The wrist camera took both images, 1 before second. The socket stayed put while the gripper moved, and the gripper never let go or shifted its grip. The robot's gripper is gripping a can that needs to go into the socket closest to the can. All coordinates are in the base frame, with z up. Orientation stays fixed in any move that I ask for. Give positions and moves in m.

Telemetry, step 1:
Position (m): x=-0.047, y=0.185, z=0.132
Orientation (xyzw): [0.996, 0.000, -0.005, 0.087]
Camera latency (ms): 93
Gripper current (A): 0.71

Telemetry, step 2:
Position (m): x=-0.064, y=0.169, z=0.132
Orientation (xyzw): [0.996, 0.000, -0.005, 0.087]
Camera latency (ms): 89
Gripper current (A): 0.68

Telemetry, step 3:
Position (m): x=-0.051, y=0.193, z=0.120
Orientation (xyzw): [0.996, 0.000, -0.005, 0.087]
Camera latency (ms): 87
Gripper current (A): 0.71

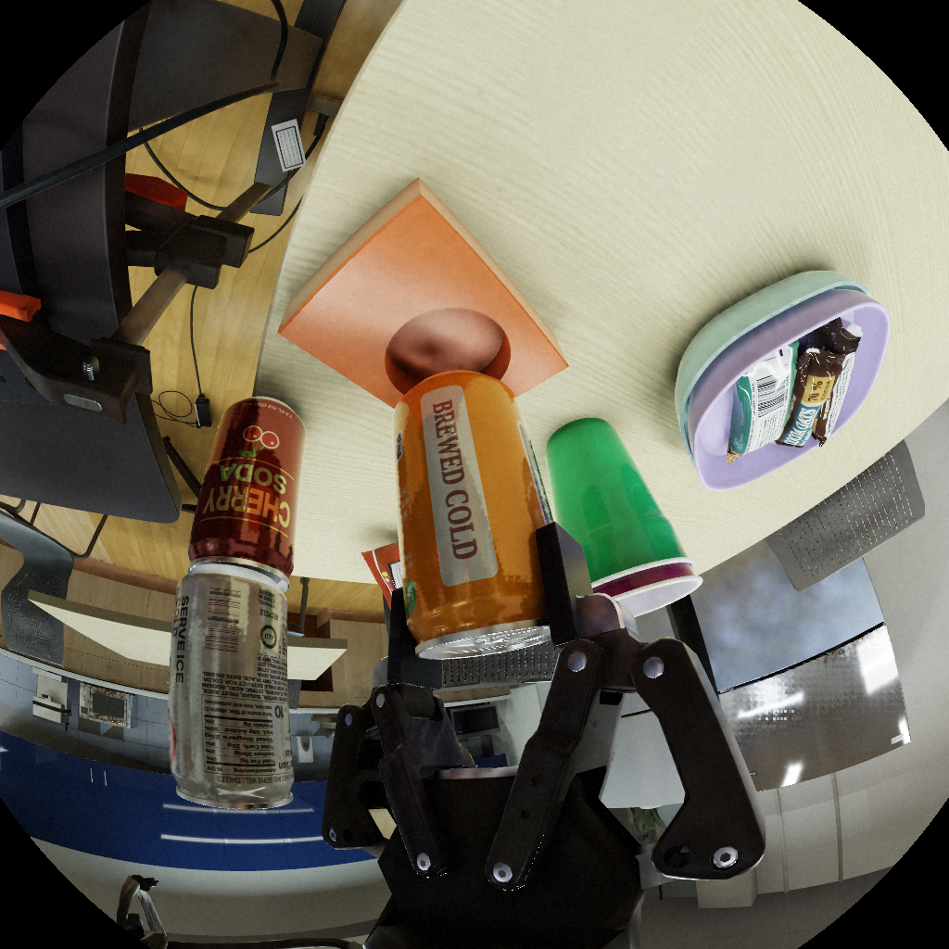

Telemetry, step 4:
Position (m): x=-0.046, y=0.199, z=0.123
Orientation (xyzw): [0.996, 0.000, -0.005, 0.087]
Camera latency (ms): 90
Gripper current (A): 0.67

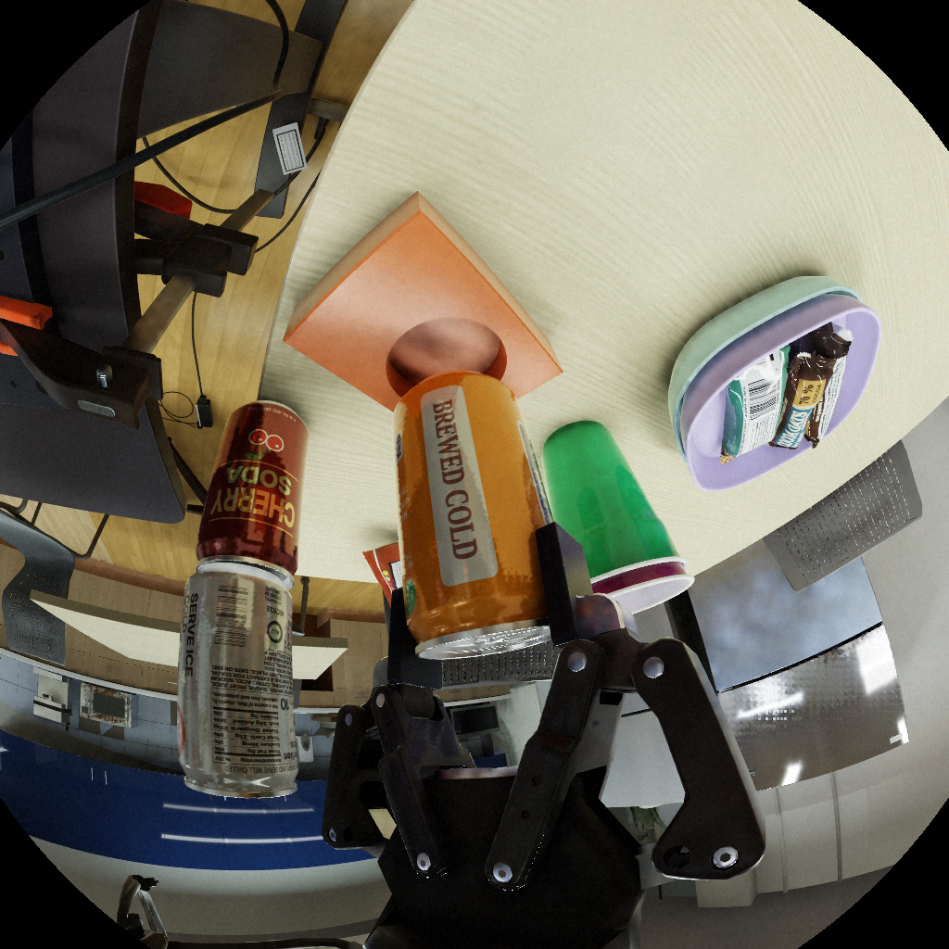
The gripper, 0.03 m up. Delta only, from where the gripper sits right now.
x=0.000, y=0.000, z=0.030

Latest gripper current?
0.67 A

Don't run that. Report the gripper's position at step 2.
x=-0.064, y=0.169, z=0.132
